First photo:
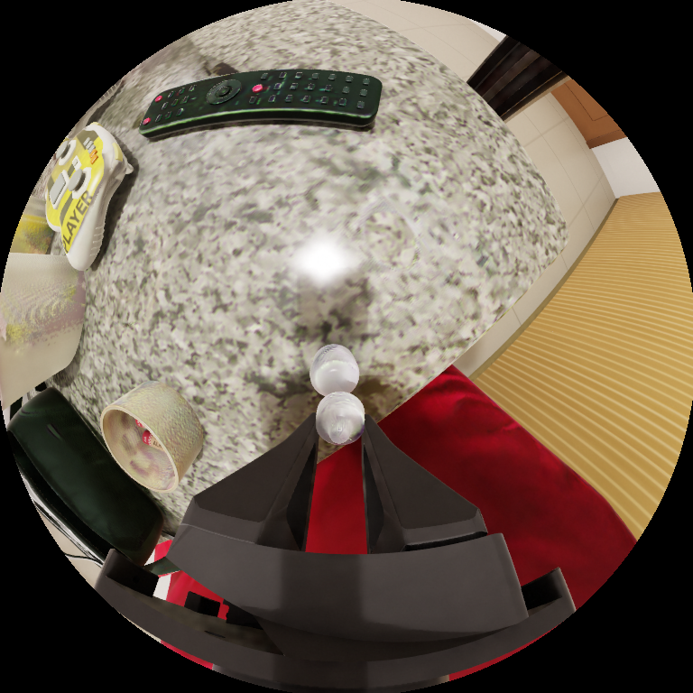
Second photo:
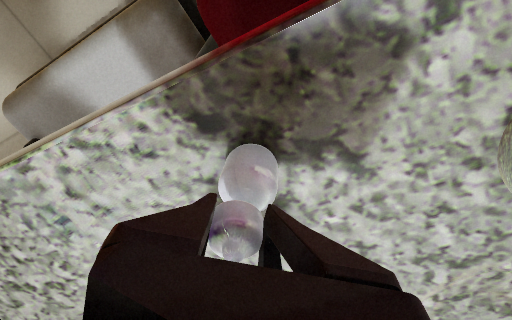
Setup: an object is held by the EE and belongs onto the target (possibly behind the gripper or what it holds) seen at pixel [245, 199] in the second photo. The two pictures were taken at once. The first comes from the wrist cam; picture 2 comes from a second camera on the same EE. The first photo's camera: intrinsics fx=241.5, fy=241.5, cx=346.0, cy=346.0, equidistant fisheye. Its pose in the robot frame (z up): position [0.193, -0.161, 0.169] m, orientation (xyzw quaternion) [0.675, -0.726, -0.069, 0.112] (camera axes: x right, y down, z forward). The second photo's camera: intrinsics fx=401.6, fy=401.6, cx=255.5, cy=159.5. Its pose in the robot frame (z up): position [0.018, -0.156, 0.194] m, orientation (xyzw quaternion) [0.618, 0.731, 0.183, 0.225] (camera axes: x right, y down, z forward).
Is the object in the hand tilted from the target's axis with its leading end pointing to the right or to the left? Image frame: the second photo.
Left

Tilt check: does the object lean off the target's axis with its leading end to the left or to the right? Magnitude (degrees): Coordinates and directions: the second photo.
Left, 4.6 degrees

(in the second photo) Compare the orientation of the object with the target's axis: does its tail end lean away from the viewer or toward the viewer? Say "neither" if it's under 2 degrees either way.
neither

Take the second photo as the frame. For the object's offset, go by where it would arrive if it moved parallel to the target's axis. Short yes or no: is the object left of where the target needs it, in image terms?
Yes

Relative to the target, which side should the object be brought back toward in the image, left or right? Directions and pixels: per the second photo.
Right

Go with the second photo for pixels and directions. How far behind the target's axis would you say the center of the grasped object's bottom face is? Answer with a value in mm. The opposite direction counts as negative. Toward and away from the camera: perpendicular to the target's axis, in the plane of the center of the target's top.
-7.1

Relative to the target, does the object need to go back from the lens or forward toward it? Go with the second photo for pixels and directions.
Back from the lens, 7.1 mm.

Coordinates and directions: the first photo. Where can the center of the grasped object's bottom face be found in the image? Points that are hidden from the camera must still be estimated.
(340, 411)

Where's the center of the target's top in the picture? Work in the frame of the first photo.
(335, 380)

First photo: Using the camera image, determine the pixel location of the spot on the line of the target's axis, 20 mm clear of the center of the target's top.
(336, 396)

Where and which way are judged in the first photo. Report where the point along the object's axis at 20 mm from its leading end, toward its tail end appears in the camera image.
(339, 435)

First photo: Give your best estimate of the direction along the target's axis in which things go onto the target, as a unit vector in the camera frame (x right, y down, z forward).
[-0.07, -0.25, 0.97]

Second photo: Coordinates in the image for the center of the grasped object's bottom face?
(236, 219)

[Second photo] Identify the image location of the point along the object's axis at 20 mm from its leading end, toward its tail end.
(233, 255)

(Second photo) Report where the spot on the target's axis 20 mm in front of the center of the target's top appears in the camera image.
(239, 228)

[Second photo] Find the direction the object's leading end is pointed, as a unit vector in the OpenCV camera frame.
[0.02, -0.57, 0.82]

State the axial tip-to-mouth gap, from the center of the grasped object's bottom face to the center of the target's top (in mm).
22.5 mm

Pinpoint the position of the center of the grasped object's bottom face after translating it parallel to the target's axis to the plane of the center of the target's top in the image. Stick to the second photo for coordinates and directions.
(243, 187)

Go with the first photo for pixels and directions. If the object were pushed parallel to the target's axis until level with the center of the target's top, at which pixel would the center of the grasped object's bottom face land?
(338, 392)

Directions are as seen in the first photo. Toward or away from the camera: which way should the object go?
Toward the camera

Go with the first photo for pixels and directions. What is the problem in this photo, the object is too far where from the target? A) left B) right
B

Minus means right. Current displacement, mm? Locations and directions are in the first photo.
-1.7 mm
